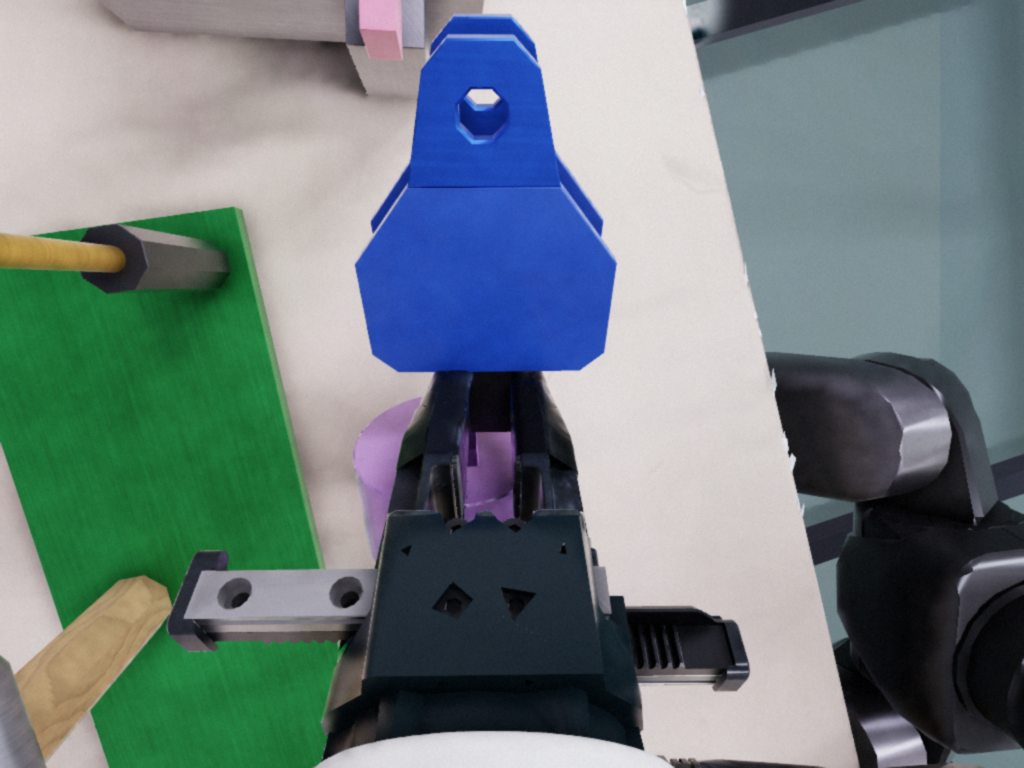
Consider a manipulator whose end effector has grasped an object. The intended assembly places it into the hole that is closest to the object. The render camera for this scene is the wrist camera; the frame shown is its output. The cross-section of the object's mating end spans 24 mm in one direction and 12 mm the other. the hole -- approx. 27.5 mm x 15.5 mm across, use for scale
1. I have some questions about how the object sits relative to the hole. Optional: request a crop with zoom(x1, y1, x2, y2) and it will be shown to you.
zoom(290, 70, 730, 510)
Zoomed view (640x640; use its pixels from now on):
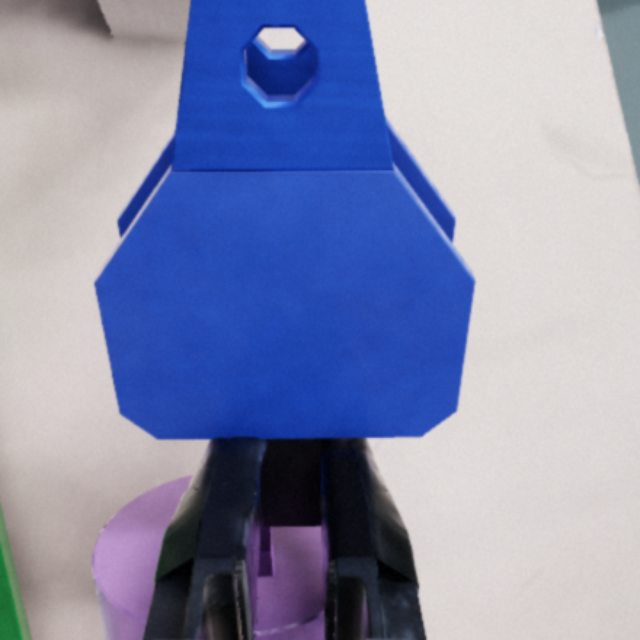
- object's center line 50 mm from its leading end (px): (287, 276)
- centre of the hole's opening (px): (236, 539)
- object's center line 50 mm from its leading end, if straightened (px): (287, 255)
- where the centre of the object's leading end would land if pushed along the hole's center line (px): (293, 536)
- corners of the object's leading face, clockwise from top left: (266, 450), (319, 450), (321, 527), (262, 527)
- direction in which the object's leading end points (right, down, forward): [-0.01, 0.75, 0.66]
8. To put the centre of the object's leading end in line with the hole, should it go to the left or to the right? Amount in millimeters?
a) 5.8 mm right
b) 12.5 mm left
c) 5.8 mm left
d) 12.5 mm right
b
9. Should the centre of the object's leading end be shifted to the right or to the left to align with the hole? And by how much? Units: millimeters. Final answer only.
left, 12.5 mm
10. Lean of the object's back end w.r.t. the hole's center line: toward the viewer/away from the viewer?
toward
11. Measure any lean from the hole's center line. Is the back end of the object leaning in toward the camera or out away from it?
toward
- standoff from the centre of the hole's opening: 12.8 mm
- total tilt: 11 degrees
